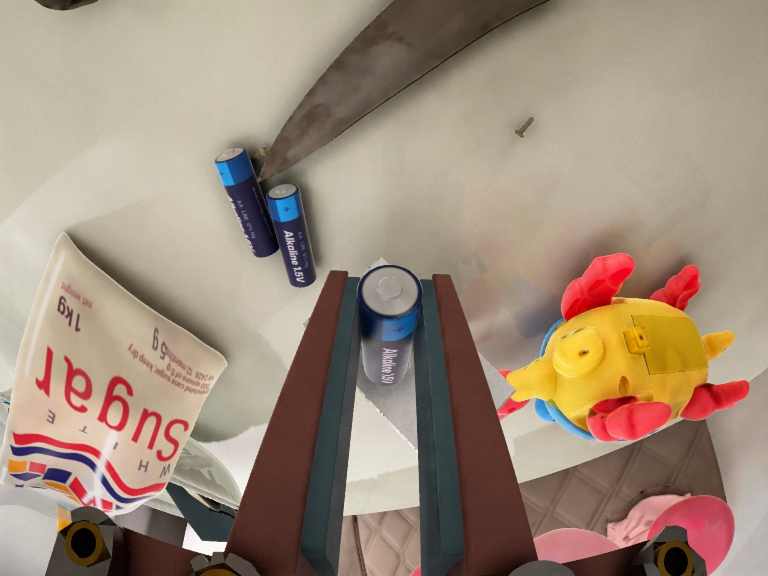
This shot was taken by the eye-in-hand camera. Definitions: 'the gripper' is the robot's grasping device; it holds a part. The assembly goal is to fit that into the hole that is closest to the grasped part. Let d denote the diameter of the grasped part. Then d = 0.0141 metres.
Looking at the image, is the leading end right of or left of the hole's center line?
Left
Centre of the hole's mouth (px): [387, 352]

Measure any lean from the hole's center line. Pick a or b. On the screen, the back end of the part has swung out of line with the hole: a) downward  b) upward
b

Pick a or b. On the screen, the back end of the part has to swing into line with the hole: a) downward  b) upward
a
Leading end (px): [385, 366]
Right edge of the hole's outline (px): [414, 352]
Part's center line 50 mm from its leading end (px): [390, 287]
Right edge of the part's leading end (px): [406, 366]

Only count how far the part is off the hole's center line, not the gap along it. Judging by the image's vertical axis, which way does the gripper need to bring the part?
Up

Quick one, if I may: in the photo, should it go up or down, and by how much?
Up, 5 mm
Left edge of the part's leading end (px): [363, 366]
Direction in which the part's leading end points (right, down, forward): [-0.02, 0.52, 0.86]
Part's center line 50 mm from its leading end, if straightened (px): [386, 326]
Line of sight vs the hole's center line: 11°
